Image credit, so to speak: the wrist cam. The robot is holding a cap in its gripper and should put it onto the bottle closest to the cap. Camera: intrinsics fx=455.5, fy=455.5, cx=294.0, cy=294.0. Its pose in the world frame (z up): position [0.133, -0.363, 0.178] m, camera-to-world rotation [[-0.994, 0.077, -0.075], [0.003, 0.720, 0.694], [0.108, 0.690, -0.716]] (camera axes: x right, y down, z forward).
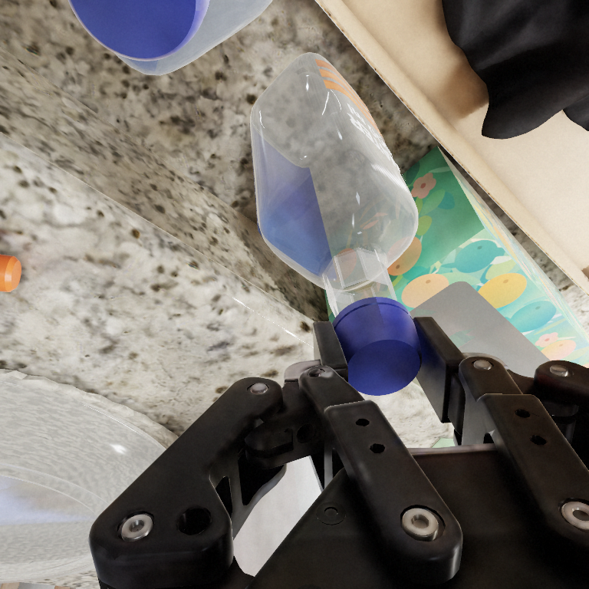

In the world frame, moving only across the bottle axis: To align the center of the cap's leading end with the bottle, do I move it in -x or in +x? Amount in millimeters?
+x, 2.2 mm

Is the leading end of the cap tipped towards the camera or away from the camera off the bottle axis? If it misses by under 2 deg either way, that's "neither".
away

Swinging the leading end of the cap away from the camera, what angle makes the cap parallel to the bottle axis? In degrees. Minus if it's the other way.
-12

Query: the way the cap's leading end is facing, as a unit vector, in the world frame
[-0.05, 0.20, -0.98]

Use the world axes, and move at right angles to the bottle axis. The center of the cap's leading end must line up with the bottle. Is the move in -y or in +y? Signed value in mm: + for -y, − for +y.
8.3

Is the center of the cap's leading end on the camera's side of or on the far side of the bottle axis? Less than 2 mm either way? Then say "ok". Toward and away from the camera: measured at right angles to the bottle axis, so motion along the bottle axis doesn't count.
far side

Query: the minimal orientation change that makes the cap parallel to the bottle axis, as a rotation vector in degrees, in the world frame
[-12, -3, 0]
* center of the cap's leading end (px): (370, 330)
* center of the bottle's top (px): (363, 302)
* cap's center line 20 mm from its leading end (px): (382, 365)
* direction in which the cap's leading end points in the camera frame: [-0.06, -0.53, 0.85]
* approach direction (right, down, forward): [-0.11, -0.69, 0.72]
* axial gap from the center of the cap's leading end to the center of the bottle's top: 7.0 mm
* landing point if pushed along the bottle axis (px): (366, 317)
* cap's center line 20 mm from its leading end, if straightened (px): (383, 373)
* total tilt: 12 deg
